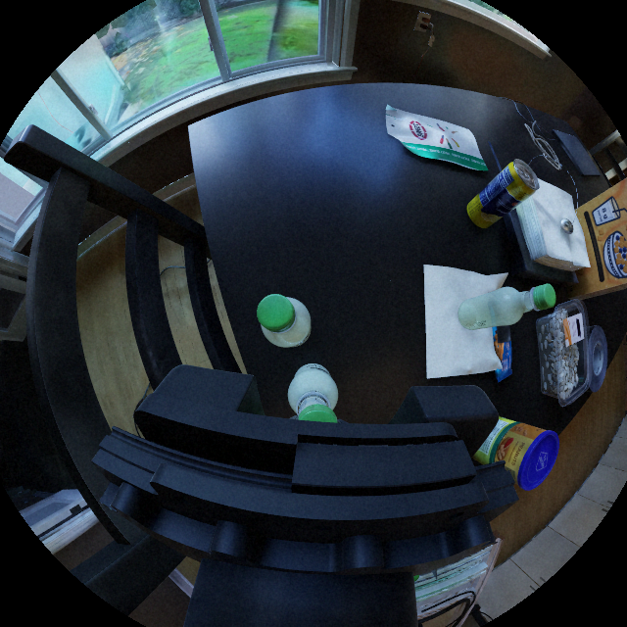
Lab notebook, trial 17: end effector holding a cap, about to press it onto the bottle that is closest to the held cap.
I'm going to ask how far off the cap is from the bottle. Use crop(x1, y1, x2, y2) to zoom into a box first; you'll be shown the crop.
crop(250, 370, 350, 470)
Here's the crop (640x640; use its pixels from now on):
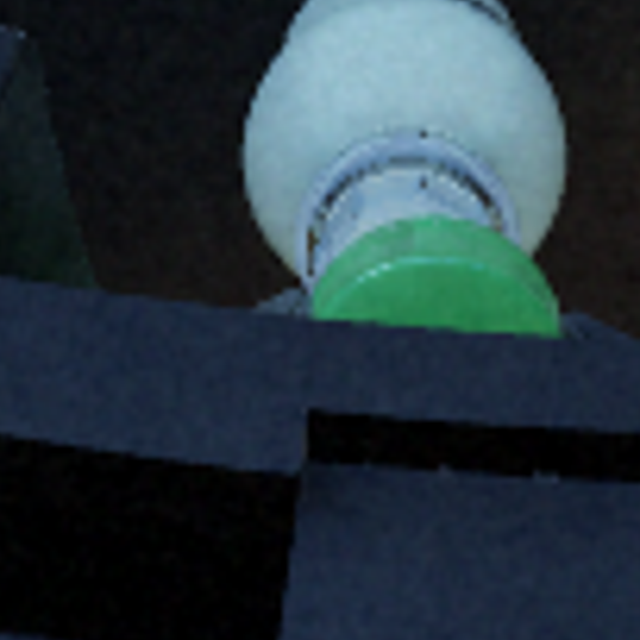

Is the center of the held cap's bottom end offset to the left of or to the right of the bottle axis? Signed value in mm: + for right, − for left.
2.1

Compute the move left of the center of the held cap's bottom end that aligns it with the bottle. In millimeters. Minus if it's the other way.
2.1

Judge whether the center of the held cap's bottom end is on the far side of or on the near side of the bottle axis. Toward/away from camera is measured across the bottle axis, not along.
far side

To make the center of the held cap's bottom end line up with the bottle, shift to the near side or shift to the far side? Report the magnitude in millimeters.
near side, 3.3 mm
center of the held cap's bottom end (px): (432, 335)
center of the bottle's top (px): (408, 287)
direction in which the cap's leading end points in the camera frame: [0.01, 0.18, 0.98]
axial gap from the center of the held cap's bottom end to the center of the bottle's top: 7.0 mm
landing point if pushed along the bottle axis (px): (430, 315)
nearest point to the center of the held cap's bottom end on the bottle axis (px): (409, 306)
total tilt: 3°
